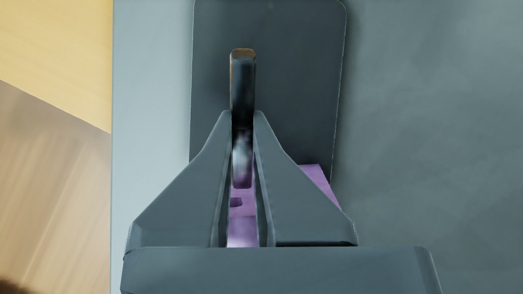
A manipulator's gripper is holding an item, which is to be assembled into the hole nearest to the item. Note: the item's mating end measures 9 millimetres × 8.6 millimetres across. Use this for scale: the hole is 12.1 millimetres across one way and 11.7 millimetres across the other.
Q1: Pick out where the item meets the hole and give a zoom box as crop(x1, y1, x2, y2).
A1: crop(180, 90, 300, 210)
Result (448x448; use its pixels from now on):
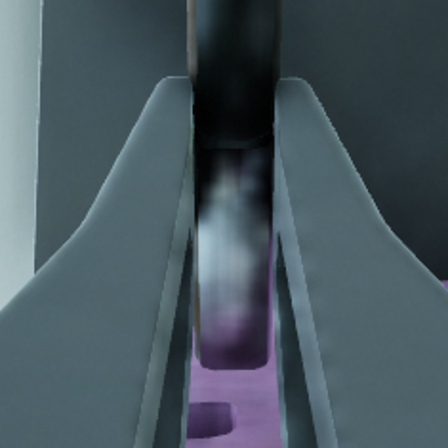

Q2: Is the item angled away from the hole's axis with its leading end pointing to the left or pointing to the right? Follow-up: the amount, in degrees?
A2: left, 3°

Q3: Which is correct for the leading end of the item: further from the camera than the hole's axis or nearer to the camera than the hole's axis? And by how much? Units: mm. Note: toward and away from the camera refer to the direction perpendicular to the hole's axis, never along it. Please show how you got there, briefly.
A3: Leading end at (232, 345), hole at (184, 420)
Gap along the axis ≈ 8.4 mm
Pushed straight in, it lands at (238, 416)
Its miss has a component of 0.3 px further from the camera
Scale that way ≈ 2.95 px/mm
Offset = 0.3 / 2.95 = 0.1 mm
Answer: further, 0.1 mm

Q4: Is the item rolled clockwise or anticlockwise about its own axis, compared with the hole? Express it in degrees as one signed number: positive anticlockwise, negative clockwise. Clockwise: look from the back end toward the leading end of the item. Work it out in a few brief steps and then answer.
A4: Across its leading end, its midline runs from (194, 346) to (270, 344)
Matched to the hole, that would run from (195, 345) to (270, 345)
So it's rolled about 2° anticlockwise
Answer: 2

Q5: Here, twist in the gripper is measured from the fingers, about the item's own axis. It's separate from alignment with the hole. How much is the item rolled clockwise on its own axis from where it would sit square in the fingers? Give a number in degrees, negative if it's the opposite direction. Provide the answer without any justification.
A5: -1

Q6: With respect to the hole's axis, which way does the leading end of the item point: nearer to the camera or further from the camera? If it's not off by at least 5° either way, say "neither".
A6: further
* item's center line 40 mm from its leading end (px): (234, 53)
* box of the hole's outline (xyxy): [130, 401, 236, 441]
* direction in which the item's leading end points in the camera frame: [-0.03, 0.76, 0.65]
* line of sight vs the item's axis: 45°
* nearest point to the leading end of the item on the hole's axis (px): (178, 350)
